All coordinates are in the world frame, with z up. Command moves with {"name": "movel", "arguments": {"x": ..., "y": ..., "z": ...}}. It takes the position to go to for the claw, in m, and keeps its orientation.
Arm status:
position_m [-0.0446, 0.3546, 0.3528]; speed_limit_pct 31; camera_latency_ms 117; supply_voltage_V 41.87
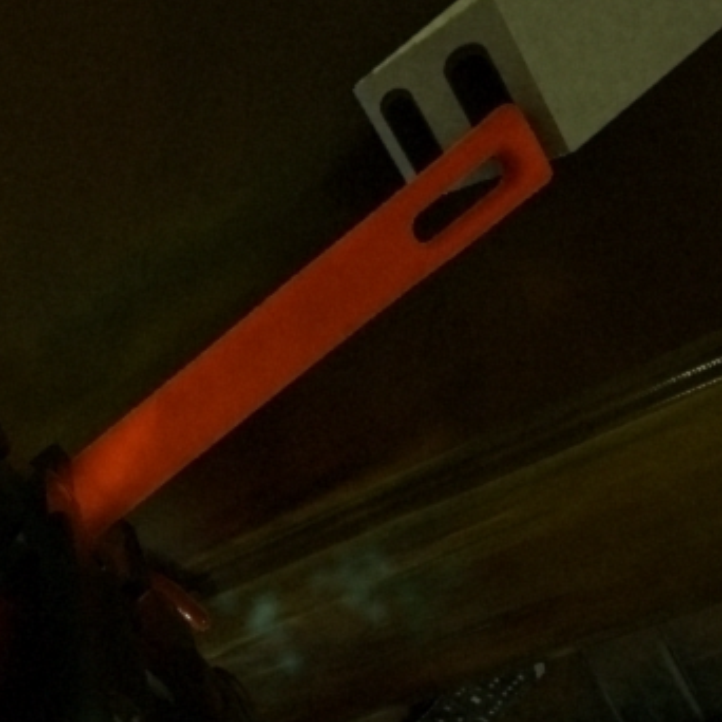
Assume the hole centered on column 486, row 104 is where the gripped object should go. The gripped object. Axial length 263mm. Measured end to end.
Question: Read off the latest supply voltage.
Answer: 41.87 V
